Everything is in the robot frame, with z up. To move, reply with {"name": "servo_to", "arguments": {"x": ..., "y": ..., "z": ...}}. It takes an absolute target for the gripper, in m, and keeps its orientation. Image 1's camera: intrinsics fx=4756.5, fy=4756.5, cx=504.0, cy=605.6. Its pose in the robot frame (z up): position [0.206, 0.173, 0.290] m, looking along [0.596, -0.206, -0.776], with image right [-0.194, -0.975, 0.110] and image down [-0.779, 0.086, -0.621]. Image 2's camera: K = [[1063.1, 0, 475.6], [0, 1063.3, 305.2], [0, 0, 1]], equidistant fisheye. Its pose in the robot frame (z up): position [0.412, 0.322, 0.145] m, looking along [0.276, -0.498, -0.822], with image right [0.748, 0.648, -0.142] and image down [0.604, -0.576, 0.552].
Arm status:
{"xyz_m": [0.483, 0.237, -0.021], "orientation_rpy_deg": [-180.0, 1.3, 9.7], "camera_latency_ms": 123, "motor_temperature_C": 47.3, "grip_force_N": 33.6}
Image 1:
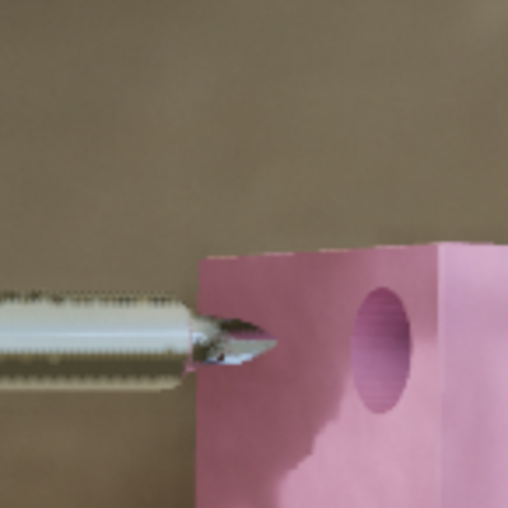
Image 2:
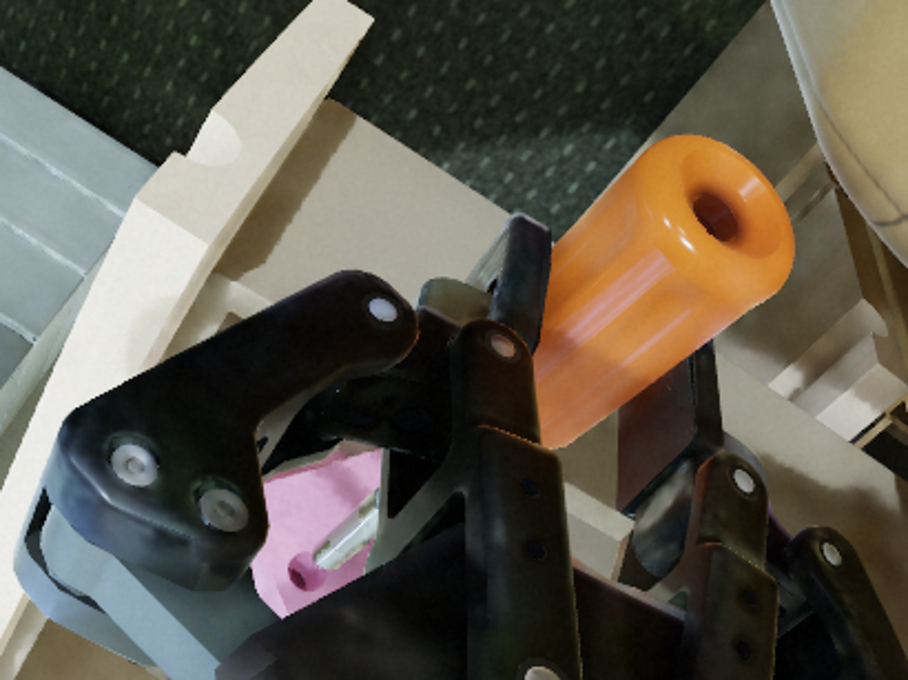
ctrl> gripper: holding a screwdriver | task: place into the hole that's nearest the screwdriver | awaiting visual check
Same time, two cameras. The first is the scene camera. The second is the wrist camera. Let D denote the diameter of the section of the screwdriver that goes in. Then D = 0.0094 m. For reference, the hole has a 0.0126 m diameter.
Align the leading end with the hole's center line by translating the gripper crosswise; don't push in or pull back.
{"name": "servo_to", "arguments": {"x": 0.484, "y": 0.238, "z": -0.023}}
